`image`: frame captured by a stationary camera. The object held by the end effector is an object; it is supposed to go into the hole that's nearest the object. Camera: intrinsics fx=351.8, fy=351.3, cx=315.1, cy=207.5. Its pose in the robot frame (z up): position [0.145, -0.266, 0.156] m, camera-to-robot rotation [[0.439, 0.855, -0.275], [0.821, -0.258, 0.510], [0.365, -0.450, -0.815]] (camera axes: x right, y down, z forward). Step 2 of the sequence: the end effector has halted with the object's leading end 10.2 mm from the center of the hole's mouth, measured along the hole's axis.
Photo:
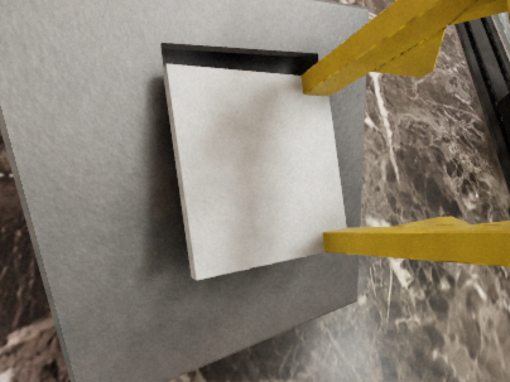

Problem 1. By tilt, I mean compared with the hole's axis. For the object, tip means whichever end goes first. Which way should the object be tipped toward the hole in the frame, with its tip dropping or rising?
rising

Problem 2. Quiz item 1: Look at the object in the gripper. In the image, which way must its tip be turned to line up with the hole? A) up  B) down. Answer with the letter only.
A

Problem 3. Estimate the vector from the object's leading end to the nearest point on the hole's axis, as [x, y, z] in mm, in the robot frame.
[-3.2, 3.4, 3.0]

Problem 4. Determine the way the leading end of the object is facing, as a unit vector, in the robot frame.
[-0.41, -0.01, -0.91]

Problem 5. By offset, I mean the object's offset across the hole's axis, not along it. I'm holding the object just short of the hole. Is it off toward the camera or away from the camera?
It's off toward the camera.

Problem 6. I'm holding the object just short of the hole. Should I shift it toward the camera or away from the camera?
I should shift it away from the camera.

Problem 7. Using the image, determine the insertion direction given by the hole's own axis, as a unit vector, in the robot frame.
[-0.68, 0.00, -0.73]

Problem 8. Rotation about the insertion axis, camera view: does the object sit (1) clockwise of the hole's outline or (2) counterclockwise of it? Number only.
1

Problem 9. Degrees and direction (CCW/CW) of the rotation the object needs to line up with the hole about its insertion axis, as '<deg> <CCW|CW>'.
3 CCW

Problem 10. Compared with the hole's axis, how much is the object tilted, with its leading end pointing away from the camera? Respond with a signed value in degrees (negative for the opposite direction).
8

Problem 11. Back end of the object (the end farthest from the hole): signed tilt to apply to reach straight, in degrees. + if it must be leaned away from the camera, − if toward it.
8°
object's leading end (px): [262, 169]
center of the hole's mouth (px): [254, 143]
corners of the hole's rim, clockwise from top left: [160, 42], [318, 53], [318, 211], [185, 241]
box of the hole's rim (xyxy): [160, 42, 318, 241]
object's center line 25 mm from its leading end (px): [318, 147]
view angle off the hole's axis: 26 deg
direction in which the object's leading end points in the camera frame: [-0.52, 0.06, 0.85]
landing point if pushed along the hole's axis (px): [245, 162]
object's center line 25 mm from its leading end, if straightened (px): [324, 192]
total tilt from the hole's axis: 19 deg
